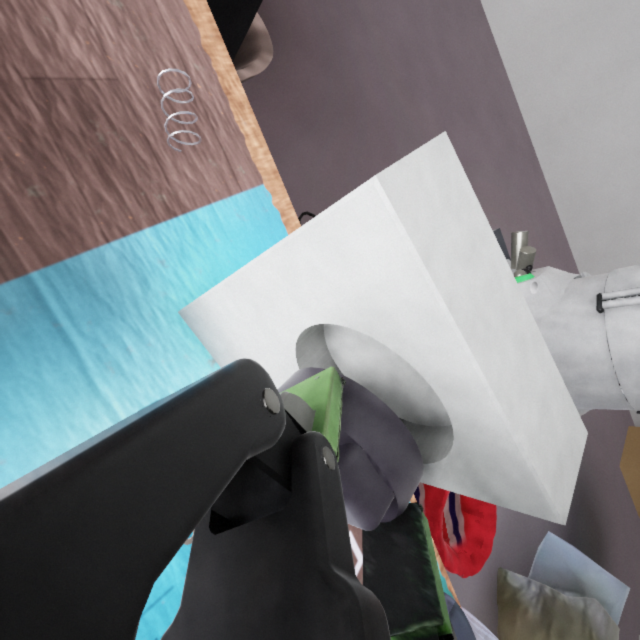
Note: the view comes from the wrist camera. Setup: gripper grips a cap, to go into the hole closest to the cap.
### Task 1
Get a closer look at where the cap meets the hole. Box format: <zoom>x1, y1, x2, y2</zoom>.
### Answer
<zoom>270, 220, 550, 500</zoom>
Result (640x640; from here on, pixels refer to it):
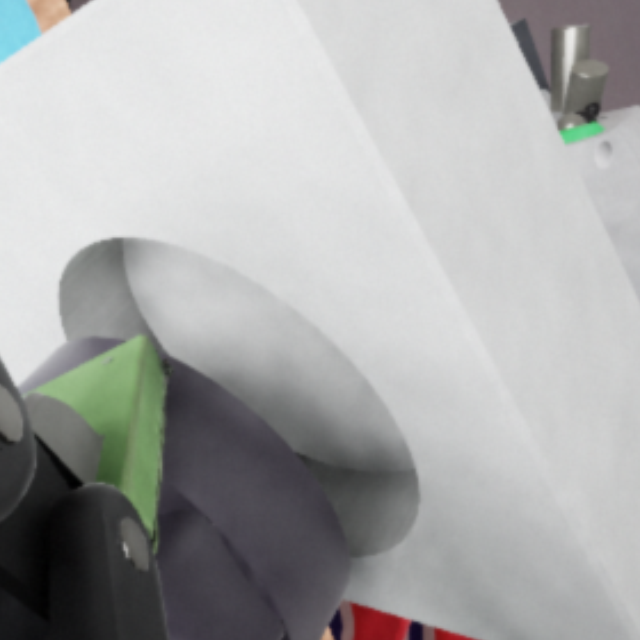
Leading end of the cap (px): (180, 477)
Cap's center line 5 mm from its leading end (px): (164, 499)
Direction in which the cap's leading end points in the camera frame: [0.60, -0.53, 0.60]
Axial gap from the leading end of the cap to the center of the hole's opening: 3.1 mm
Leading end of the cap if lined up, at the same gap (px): (202, 420)
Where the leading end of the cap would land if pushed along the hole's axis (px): (191, 464)
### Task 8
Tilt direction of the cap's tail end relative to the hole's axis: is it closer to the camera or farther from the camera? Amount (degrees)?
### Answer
4° closer
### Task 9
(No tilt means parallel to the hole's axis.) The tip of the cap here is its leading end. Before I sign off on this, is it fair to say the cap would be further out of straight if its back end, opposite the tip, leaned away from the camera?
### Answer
No
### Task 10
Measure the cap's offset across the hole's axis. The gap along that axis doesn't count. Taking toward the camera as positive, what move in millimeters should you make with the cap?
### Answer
22.0 mm
